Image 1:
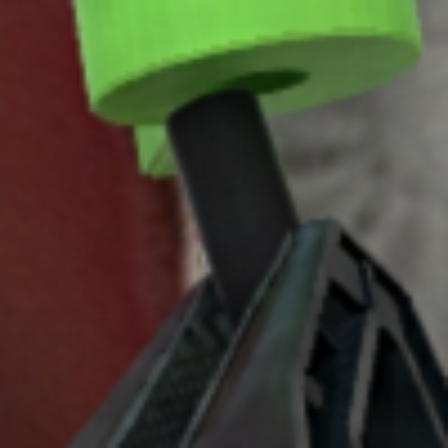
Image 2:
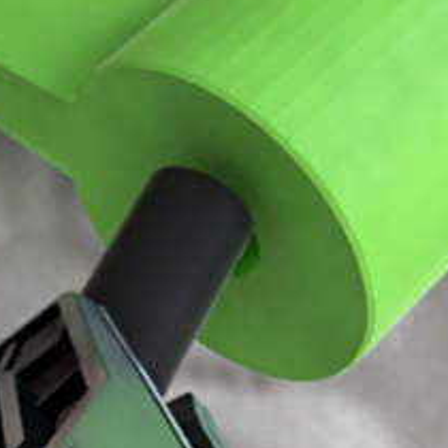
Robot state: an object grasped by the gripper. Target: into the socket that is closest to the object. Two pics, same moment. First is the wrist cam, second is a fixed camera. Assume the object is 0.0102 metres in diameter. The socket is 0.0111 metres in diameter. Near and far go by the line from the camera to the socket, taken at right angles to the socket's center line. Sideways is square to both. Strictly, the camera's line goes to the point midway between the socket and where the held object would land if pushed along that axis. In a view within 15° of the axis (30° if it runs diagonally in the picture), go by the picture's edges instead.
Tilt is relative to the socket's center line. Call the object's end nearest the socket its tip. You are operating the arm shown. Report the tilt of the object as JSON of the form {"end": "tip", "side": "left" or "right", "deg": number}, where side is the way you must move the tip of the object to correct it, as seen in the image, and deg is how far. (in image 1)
{"end": "tip", "side": "right", "deg": 8}
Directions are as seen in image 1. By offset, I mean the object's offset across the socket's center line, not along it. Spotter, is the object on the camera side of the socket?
Yes
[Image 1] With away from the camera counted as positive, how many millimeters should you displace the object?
2.4 mm
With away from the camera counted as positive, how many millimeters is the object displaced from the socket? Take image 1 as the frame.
-2.4 mm
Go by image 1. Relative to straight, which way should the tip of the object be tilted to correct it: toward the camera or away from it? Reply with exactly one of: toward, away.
toward
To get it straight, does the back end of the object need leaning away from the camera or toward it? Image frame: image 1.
Away from the camera
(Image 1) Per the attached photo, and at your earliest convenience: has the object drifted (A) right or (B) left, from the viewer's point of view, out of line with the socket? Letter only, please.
B
